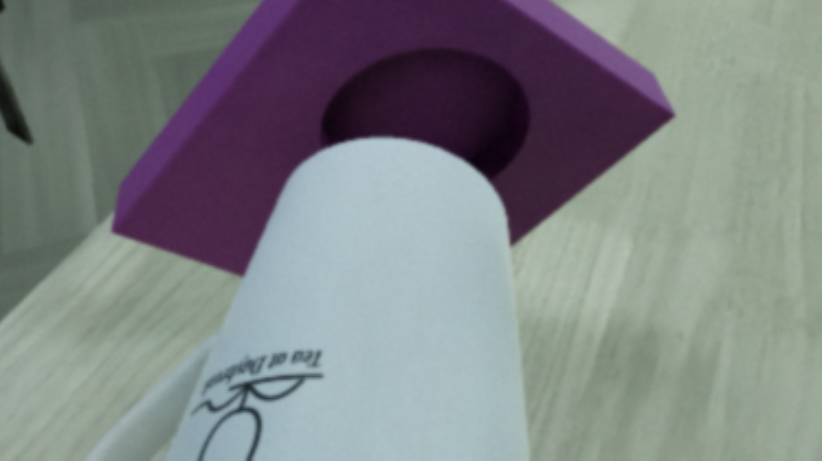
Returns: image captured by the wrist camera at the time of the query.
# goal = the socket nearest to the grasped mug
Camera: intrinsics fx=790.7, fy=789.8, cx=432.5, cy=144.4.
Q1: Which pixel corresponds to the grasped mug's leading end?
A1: [395, 219]
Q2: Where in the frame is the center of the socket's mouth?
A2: [426, 132]
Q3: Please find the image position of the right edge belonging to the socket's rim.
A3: [530, 115]
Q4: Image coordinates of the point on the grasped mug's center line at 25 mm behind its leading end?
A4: [383, 283]
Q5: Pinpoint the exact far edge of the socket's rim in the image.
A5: [436, 201]
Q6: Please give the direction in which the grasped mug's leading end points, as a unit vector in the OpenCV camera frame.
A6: [0.09, -0.65, 0.76]
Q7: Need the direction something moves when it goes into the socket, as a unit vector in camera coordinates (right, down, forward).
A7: [-0.14, -0.69, 0.71]
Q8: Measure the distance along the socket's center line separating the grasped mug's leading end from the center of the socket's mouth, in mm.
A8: 38.4
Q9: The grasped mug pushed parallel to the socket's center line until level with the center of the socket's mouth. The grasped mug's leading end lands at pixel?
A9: [383, 133]
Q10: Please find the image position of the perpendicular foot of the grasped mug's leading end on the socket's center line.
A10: [443, 217]
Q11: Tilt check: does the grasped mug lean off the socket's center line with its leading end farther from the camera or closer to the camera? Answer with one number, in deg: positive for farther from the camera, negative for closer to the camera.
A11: +5
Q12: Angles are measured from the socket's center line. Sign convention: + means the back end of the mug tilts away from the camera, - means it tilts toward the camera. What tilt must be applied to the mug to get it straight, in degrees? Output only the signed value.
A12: +5
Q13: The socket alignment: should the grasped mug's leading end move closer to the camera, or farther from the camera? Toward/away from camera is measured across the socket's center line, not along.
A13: Farther
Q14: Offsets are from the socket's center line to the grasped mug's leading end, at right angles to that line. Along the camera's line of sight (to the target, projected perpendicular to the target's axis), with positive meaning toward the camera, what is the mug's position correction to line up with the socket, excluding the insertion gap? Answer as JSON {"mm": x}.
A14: {"mm": -3.0}
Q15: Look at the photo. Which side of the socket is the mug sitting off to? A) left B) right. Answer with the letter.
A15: A
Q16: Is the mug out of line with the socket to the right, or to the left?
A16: left
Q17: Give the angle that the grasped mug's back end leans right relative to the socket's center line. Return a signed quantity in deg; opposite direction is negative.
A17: -13
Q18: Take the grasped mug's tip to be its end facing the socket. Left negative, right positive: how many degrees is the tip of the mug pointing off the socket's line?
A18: 13°
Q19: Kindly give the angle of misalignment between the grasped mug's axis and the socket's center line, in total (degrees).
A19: 14
